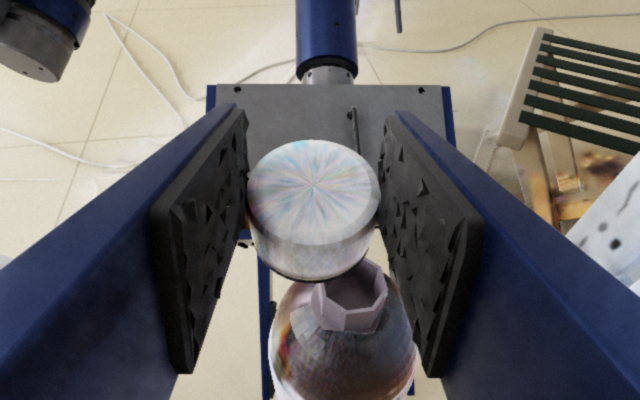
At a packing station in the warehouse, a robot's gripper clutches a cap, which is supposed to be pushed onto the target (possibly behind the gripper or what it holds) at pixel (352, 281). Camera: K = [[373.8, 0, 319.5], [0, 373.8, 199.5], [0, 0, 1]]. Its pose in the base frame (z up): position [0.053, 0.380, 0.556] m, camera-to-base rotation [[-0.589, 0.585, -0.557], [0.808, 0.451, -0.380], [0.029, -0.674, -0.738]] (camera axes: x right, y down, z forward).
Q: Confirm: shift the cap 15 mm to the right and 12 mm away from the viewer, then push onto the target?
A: Not yet. Tilt the cap's upper end 6° away from the viewer, pivoting on its bottom. Then make that move, and slide it straight on.
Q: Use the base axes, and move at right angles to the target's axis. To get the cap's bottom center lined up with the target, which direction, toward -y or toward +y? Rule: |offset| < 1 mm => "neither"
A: +y
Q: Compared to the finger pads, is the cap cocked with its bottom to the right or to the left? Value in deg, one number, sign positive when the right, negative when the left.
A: 1
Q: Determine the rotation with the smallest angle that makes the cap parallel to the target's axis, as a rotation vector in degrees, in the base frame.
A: [4, -5, 0]
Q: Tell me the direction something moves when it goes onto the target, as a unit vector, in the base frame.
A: [0.00, 0.00, -1.00]
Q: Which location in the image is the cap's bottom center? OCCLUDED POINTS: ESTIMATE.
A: [312, 227]
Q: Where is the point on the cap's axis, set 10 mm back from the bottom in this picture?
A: [312, 205]
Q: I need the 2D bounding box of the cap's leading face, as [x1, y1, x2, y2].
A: [252, 181, 371, 283]
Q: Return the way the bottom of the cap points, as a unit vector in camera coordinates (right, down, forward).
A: [-0.03, 0.59, 0.81]
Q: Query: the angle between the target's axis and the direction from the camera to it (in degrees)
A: 31°
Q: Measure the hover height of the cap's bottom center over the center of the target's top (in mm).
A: 46 mm
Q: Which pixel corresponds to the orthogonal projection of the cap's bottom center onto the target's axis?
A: [368, 199]
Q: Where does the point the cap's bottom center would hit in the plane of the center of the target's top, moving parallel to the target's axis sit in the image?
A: [310, 307]
